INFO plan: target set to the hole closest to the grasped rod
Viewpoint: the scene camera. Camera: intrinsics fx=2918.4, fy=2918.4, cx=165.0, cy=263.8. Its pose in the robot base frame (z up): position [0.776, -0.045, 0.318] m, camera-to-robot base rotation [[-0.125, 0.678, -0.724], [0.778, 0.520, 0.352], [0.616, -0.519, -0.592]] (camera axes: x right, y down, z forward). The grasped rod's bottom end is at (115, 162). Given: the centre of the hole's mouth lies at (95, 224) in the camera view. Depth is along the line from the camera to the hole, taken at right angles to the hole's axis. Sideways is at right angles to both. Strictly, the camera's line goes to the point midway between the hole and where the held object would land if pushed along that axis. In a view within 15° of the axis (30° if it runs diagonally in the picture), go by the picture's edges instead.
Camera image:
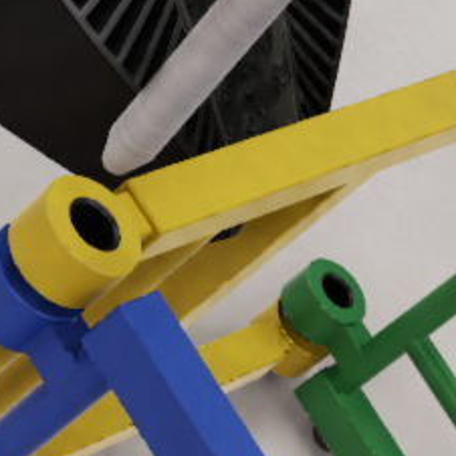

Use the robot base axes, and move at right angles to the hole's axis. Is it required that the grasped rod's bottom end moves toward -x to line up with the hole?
No

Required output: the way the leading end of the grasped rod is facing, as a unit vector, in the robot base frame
[-0.21, 0.18, -0.96]

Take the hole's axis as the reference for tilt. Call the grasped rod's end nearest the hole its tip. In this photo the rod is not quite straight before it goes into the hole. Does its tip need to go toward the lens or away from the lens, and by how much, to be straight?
Toward the lens, 15°

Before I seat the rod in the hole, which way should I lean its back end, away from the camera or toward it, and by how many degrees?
Away from the camera, by 15 degrees.

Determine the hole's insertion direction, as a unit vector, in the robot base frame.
[0.00, 0.00, -1.00]

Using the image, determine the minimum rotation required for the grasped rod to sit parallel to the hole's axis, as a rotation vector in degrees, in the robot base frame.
[-11, -12, 0]

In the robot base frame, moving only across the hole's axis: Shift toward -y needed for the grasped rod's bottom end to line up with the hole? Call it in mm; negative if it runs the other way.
-3.2

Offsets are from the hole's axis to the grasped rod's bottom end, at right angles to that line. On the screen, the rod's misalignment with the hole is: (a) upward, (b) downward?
(a) upward

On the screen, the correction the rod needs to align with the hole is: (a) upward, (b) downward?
(b) downward
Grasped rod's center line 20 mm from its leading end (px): (189, 75)
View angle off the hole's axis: 53 degrees
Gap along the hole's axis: 7.6 mm
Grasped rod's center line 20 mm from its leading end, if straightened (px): (224, 65)
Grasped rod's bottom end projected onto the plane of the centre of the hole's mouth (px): (76, 197)
